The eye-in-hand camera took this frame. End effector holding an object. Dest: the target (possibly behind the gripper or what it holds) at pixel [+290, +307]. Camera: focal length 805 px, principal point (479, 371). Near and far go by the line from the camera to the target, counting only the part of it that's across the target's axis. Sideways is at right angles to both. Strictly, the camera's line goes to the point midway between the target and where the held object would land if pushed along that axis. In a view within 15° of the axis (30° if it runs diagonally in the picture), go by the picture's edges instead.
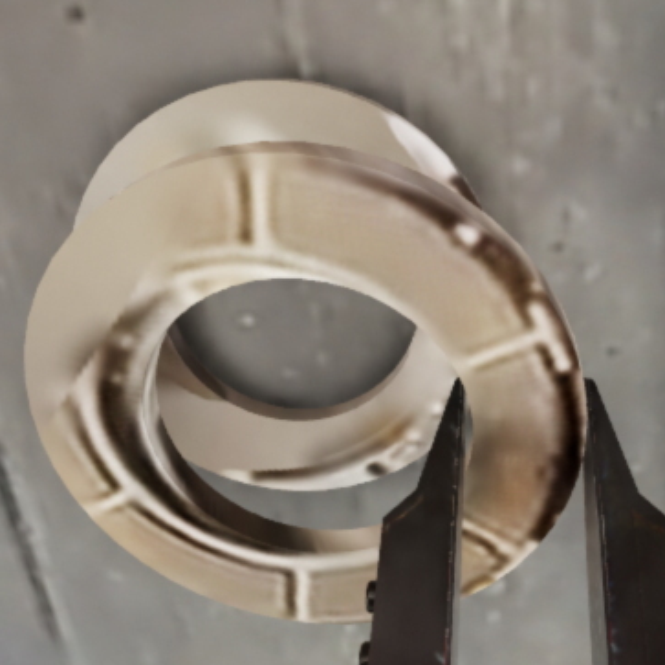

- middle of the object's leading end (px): (315, 409)
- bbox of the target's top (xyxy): [70, 79, 504, 490]
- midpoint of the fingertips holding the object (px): (524, 381)
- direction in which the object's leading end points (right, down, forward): [0.03, -0.51, 0.86]
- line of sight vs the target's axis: 22 degrees
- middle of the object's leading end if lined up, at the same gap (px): (248, 385)
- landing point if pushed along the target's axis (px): (343, 328)
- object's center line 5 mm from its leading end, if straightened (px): (311, 421)

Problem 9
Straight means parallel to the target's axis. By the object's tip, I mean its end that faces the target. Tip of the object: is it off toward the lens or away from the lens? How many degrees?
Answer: Toward the lens, 8°

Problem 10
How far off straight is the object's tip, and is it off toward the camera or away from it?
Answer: 8°, toward the camera
